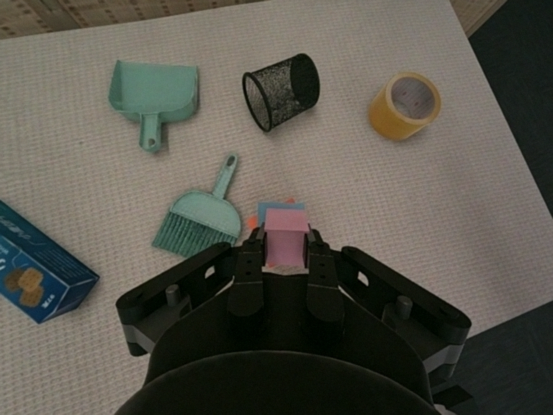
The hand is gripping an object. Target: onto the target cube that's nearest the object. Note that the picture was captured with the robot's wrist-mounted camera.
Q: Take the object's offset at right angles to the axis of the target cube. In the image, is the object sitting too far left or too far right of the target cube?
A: Right
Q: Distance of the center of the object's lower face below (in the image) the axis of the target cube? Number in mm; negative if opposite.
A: -1
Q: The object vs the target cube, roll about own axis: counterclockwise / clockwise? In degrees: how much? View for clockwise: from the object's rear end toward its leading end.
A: Counterclockwise, 1 degree
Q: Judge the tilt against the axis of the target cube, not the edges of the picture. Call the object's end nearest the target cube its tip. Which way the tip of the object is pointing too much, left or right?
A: It points too much to the right.
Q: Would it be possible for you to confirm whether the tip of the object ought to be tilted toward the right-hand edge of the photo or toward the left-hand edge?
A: It ought to be tilted toward the left-hand edge.
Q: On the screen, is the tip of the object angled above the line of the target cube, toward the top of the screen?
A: Yes
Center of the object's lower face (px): (285, 225)
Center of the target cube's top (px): (281, 226)
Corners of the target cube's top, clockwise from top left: (257, 201), (304, 203), (305, 251), (256, 250)
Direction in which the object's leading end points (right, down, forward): [0.06, -0.44, 0.90]
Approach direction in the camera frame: [-0.07, 0.15, 0.99]
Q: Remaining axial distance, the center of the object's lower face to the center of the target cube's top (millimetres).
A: Hard to tell from nearly end-on: roughly 3 to 22 mm. A look from the side would help.
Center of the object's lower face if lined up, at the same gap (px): (282, 225)
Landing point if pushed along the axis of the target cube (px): (283, 225)
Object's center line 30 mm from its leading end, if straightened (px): (290, 223)
